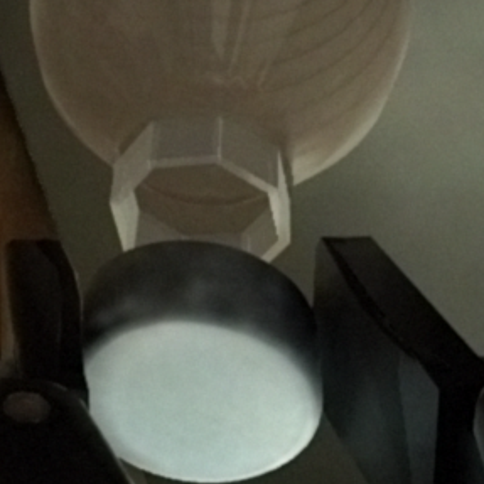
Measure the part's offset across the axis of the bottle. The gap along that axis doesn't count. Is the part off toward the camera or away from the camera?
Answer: away from the camera

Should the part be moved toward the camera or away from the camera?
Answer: toward the camera

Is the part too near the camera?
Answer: No
